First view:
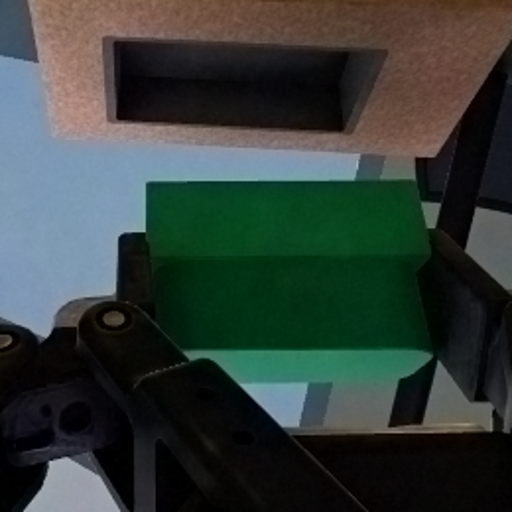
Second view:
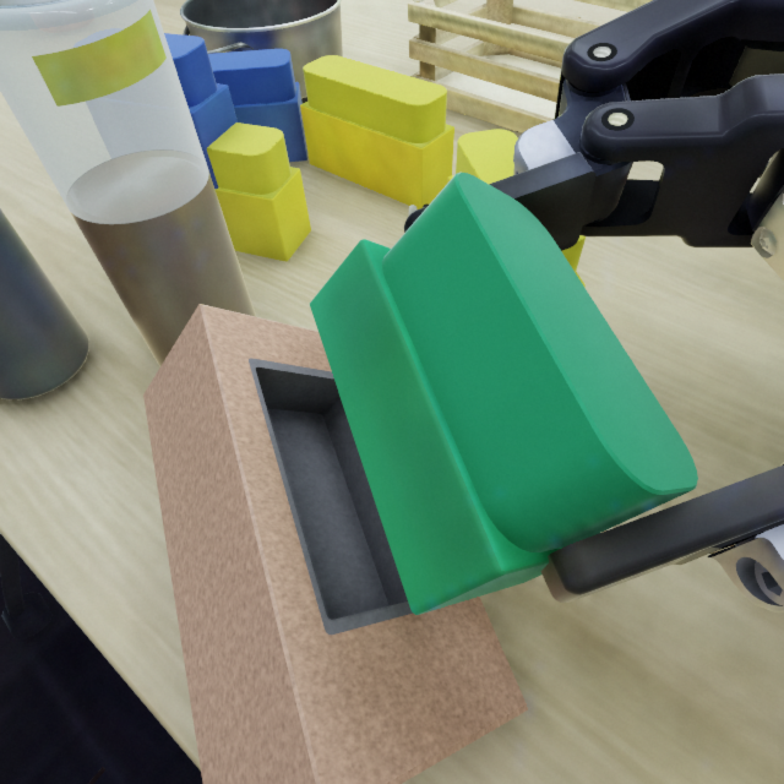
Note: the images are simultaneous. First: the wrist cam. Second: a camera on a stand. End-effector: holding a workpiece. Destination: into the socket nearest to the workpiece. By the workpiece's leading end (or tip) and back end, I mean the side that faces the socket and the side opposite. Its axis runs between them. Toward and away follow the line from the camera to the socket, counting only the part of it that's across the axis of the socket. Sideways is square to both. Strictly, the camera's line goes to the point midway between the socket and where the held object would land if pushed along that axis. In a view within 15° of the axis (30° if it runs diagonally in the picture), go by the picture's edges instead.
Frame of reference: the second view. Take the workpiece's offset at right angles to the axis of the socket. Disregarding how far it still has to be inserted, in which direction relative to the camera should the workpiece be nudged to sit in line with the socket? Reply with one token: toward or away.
away

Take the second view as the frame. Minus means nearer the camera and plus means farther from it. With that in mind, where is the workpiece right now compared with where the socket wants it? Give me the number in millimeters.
-11.9 mm

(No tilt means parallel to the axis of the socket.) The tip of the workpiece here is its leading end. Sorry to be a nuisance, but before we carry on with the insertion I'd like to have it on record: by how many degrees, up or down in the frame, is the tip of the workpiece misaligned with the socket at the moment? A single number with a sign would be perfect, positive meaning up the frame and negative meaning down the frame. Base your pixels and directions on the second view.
+2°

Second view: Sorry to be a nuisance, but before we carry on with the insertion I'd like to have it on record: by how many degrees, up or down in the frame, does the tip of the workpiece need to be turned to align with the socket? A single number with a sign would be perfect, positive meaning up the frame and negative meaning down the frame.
-2°

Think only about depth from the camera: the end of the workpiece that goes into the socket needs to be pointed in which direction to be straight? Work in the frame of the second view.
Toward the camera

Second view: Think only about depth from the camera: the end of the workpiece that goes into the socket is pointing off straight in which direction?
Away from the camera

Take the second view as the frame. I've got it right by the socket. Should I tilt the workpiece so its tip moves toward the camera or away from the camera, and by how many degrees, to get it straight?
Tip toward the camera, 4°

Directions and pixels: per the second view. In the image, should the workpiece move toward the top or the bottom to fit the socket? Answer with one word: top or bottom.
top
